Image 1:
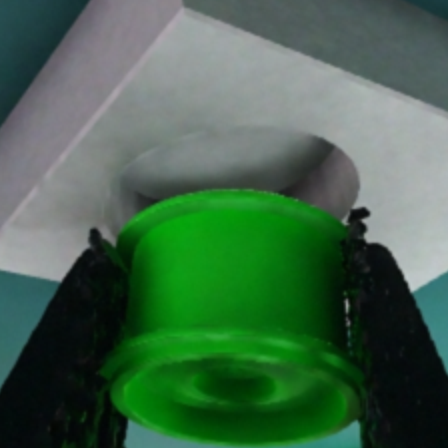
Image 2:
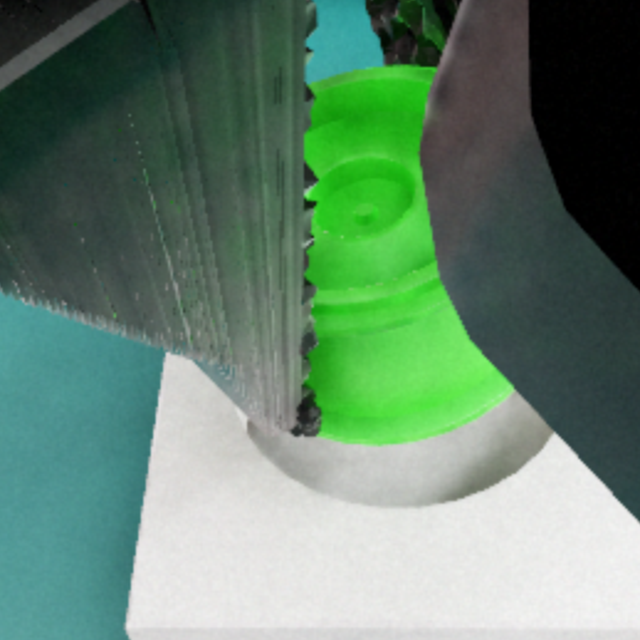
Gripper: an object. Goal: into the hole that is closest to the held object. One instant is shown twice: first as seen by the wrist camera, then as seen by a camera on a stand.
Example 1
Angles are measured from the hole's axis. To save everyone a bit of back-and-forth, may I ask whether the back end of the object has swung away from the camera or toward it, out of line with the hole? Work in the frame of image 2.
Toward
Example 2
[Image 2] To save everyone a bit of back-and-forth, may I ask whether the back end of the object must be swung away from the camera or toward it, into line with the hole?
Away
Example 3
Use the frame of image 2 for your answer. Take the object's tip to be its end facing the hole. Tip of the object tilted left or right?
Right
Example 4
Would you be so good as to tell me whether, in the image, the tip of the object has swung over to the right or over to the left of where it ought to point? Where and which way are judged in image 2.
It has swung 8° over to the right.
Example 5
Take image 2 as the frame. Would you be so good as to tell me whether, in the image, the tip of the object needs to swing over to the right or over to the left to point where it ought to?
It needs to swing 8° over to the left.
